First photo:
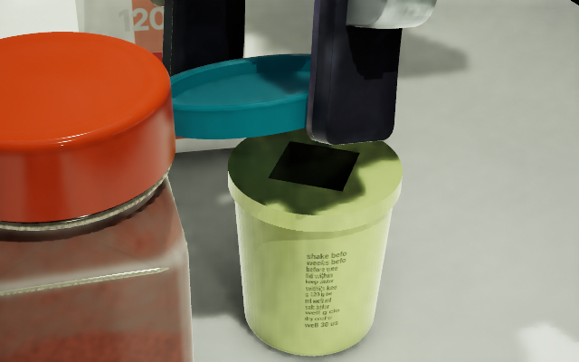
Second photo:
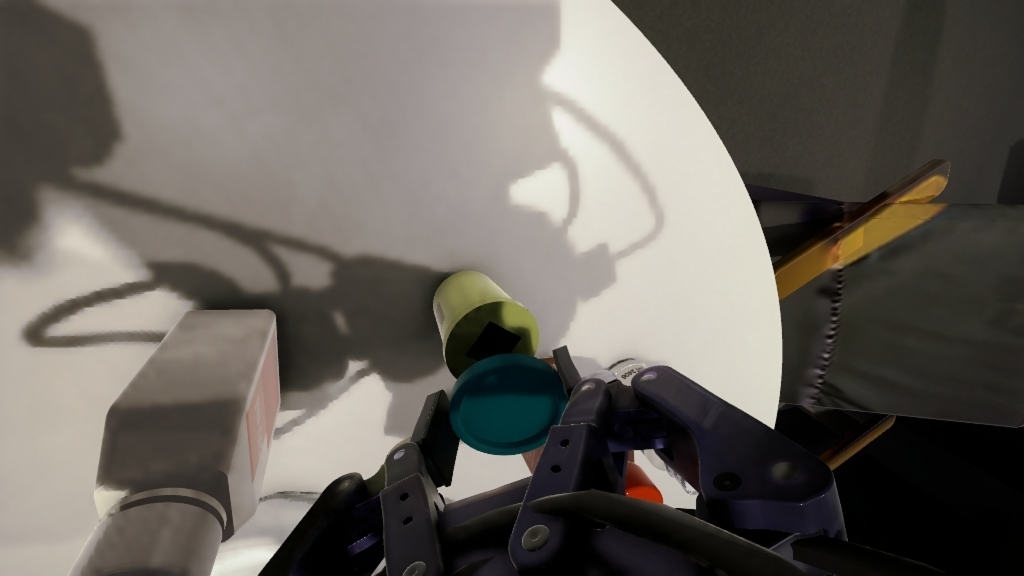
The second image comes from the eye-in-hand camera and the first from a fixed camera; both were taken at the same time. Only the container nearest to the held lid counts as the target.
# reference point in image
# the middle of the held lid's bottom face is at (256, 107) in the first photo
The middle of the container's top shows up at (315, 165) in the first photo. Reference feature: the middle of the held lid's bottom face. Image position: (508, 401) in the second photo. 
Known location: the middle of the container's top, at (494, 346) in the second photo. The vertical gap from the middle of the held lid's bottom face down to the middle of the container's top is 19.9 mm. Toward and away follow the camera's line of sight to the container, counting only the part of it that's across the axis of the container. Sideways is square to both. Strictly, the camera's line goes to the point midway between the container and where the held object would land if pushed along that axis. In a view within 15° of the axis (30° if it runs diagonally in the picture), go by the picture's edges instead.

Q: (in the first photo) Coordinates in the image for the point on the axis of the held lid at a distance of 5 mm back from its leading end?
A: (254, 87)

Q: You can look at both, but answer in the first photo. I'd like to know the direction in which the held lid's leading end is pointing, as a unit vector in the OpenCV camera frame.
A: [0.12, 0.94, 0.33]

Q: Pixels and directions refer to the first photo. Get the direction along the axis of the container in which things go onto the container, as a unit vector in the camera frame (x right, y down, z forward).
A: [-0.02, 0.84, 0.55]

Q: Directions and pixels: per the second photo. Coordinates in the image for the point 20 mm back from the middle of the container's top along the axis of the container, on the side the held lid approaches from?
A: (509, 370)

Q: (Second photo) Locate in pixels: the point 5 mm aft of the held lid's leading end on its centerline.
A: (509, 409)

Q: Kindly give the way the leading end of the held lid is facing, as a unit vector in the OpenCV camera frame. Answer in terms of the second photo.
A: [-0.10, -0.45, 0.89]

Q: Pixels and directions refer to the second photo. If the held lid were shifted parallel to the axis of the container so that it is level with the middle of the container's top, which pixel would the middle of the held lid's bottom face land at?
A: (493, 375)

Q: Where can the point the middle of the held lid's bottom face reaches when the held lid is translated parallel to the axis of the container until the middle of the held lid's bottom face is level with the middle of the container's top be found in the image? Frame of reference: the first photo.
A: (256, 175)

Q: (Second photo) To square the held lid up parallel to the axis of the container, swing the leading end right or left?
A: Left

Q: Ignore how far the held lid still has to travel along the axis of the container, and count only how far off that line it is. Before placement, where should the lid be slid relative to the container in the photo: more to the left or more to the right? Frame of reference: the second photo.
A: It should be slid more to the right.

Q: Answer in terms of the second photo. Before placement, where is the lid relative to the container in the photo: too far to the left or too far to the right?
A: It's too far to the left.

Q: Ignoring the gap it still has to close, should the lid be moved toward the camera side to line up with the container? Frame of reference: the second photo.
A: Yes
